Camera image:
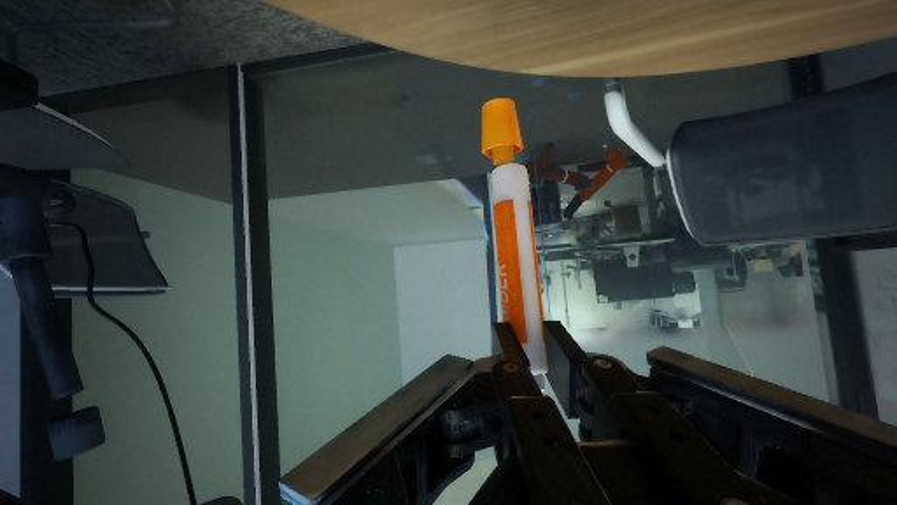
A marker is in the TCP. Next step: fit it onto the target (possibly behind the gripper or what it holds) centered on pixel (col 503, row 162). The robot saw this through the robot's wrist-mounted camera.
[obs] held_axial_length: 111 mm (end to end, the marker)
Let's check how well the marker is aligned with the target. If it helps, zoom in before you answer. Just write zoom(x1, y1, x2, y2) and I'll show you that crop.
zoom(430, 130, 610, 310)
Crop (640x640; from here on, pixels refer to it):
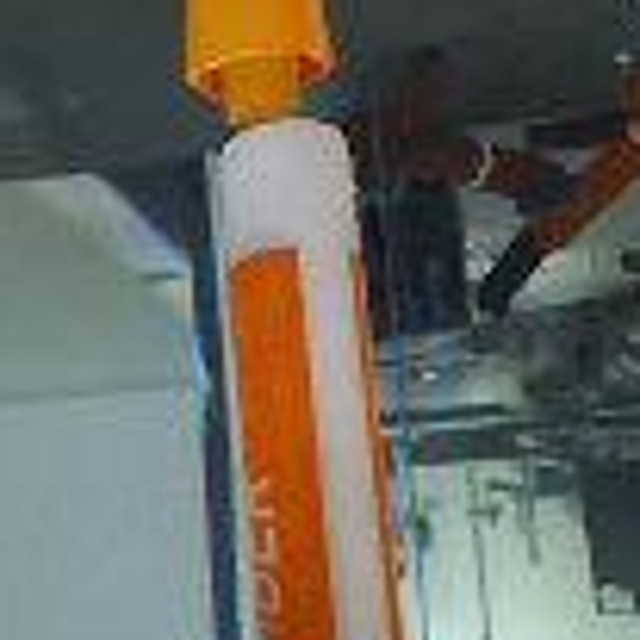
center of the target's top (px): [263, 116]
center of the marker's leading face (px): [282, 150]
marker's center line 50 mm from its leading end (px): [318, 511]
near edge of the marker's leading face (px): [280, 120]
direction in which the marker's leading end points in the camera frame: [-0.05, -0.96, 0.28]
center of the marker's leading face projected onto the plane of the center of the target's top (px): [279, 114]
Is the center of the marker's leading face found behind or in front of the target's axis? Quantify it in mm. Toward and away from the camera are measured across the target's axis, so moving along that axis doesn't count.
Unclear from this view: somewhere between 4 mm in front and 8 mm behind. I'd look again from closer, or from another side.
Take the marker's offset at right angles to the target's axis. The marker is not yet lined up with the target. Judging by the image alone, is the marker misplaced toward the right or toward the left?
Toward the right
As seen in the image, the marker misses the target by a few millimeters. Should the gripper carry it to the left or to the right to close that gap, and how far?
To the left, 2 mm
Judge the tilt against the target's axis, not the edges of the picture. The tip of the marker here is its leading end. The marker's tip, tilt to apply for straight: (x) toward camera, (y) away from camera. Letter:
x
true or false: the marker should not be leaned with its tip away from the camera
true
